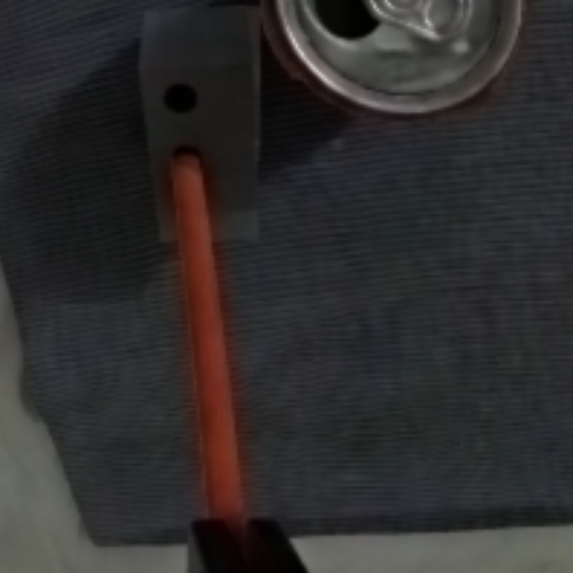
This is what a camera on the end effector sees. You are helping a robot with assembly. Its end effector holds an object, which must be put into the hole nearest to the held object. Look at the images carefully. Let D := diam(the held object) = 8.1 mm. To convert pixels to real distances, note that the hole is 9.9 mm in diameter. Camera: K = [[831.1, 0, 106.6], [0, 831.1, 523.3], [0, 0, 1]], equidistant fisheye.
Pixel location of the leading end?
(185, 161)

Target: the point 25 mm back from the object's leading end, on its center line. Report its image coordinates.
(193, 223)

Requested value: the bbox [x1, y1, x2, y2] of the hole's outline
[169, 145, 202, 172]

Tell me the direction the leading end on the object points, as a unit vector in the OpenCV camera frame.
[-0.03, -0.93, 0.37]

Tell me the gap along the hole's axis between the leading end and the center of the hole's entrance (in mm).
8

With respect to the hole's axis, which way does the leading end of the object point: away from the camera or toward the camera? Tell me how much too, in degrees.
9.0° toward

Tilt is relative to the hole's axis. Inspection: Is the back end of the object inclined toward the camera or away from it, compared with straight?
The back end is inclined 9.0° away from the camera.

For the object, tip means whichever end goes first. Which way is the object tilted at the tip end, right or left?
Left

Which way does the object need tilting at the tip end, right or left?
Right

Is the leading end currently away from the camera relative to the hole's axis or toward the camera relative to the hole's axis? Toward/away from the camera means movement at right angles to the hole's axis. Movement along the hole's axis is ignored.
Toward

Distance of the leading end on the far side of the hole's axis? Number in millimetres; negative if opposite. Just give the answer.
-4

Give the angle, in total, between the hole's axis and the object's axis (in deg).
10.7
